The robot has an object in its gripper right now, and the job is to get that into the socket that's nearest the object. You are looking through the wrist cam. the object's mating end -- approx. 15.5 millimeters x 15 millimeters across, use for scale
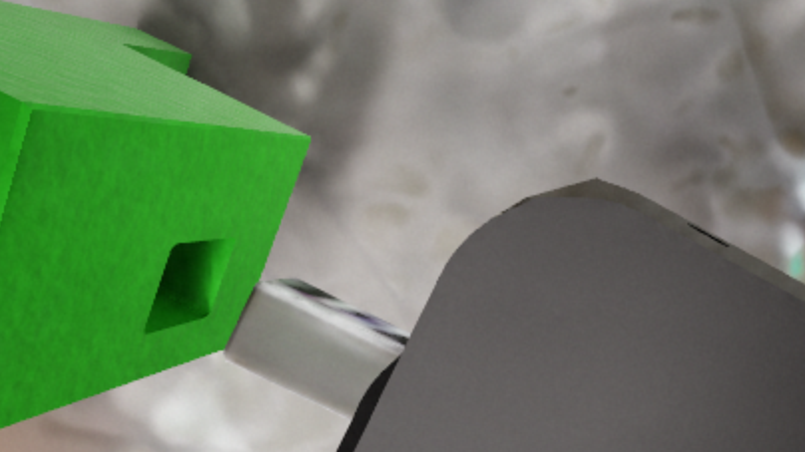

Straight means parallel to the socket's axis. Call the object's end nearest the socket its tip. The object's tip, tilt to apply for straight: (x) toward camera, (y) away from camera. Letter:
y
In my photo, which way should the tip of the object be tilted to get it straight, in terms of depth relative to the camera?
Away from the camera
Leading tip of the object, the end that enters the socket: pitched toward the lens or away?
Toward the lens
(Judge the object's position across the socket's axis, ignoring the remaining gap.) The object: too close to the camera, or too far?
Too close
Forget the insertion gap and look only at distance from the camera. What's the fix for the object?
Move it away from the camera.
